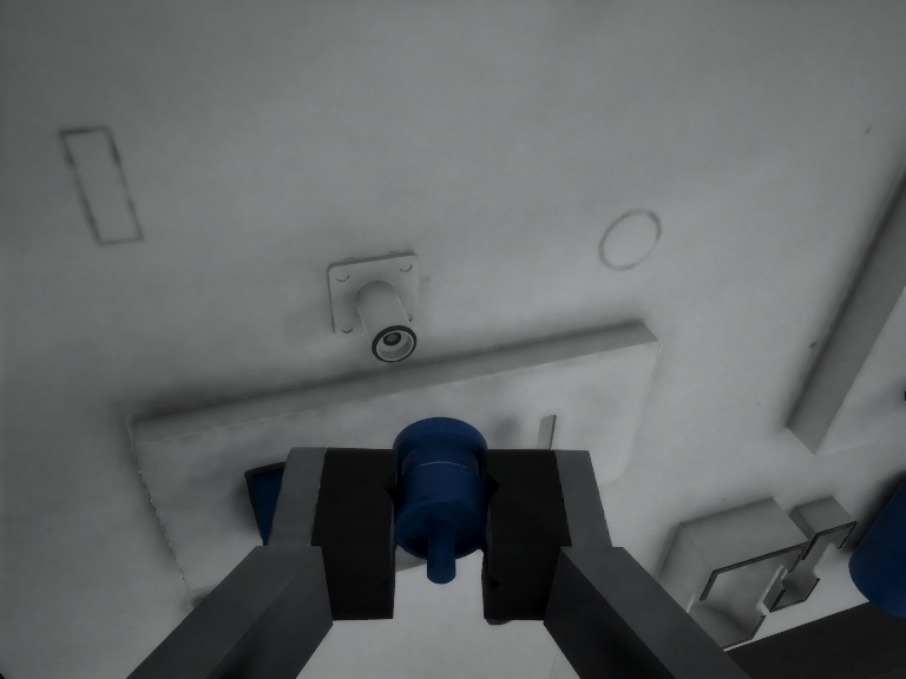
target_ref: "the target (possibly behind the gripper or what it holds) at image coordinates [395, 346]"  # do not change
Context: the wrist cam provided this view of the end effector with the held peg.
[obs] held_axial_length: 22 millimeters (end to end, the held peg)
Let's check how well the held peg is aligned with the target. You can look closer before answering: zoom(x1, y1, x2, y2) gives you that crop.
zoom(230, 250, 620, 640)
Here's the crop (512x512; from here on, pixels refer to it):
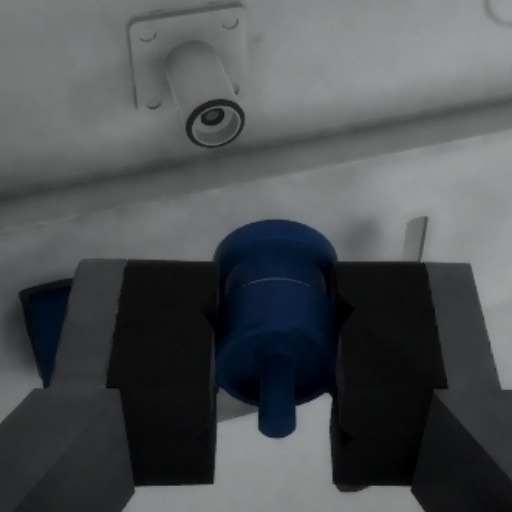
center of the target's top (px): x=216, y=126
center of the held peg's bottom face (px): x=275, y=263
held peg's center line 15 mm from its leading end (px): x=275, y=367
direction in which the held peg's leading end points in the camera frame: [-0.02, -0.57, 0.82]
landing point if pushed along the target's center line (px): x=219, y=126
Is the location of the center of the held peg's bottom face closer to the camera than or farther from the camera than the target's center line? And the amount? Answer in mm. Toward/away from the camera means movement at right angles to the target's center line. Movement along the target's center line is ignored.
0.2 mm farther
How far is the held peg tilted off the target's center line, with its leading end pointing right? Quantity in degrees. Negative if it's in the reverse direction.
15
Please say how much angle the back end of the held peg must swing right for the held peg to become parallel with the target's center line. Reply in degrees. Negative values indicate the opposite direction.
15
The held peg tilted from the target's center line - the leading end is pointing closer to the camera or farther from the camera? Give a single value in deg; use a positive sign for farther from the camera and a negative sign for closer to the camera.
9
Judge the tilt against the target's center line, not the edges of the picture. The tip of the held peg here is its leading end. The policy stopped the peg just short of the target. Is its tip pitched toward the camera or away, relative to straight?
Its tip is pitched away from the camera.
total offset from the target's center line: 0.4 mm
